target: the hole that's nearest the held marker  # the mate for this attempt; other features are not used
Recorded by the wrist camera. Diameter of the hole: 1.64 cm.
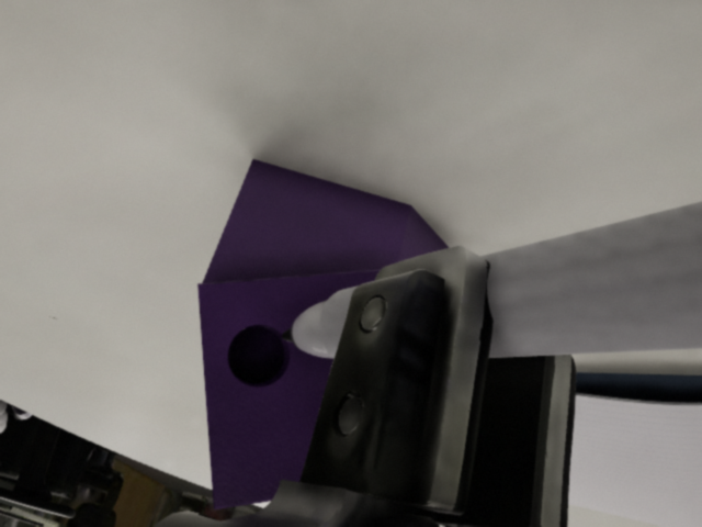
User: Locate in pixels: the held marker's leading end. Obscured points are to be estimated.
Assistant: (287, 335)
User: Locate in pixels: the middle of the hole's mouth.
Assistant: (259, 355)
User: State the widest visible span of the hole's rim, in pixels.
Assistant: 63 px
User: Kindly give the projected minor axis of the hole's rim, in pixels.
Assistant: 61 px
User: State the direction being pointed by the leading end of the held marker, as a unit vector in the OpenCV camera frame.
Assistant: [-0.58, 0.16, 0.80]
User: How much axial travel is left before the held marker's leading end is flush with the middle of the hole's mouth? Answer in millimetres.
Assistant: Can't tell exactly when looking along the axis: probably 6 to 24 mm. A side view would settle it.
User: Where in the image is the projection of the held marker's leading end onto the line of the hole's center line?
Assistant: (262, 356)
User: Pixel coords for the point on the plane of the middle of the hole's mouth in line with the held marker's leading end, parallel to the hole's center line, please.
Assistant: (282, 336)
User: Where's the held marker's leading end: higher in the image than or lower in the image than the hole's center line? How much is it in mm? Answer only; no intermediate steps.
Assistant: higher, 5.1 mm
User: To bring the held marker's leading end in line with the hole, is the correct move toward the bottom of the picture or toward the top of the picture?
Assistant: down
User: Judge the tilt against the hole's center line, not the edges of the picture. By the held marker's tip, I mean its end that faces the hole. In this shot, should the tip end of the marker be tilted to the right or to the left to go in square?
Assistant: It should be tilted to the right.
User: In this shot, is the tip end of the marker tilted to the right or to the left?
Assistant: It's tilted to the left.
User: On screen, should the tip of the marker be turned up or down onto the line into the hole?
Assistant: up
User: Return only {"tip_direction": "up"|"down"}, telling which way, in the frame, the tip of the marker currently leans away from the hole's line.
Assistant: {"tip_direction": "down"}
